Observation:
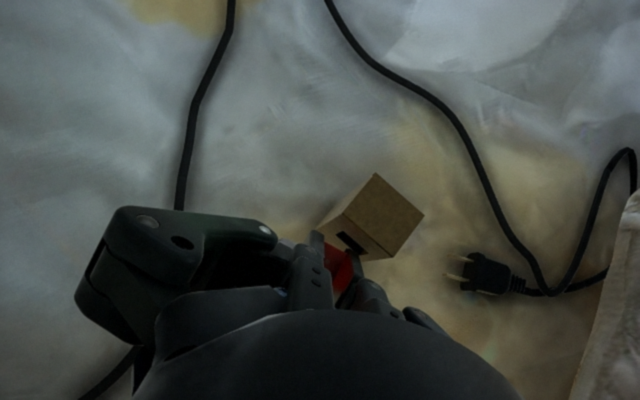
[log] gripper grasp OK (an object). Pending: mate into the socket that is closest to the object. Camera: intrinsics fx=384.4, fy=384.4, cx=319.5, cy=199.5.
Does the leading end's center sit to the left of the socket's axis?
yes
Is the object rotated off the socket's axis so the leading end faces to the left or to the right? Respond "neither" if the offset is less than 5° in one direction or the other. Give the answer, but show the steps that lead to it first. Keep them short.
Leading end at (330, 248)
10 mm back along its center line: (321, 266)
If it were straight, that would be at (318, 264)
The difference has a component of 4.5 px to the right
At about 2.1 px/mm, that's 4.5 / 2.1 = 2.1 mm
Its tail end leans asin(2.1 / 10) = 12° that way, so its leading end points to the left
Answer: left
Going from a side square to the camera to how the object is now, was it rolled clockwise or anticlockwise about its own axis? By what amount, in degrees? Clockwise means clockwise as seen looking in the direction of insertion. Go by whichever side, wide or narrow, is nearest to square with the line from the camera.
clockwise, 9°
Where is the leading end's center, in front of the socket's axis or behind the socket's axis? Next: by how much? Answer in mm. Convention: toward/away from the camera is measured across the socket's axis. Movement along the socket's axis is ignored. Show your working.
Leading end at (330, 248), socket at (351, 243)
Gap along the axis ≈ 9.8 mm
Pushed straight in, it lands at (343, 233)
Its miss has a component of 3.1 px toward the viewer
Scale that way ≈ 0.5 px/mm
Offset = 3.1 / 0.5 = 6.2 mm
Answer: in front, 6.2 mm
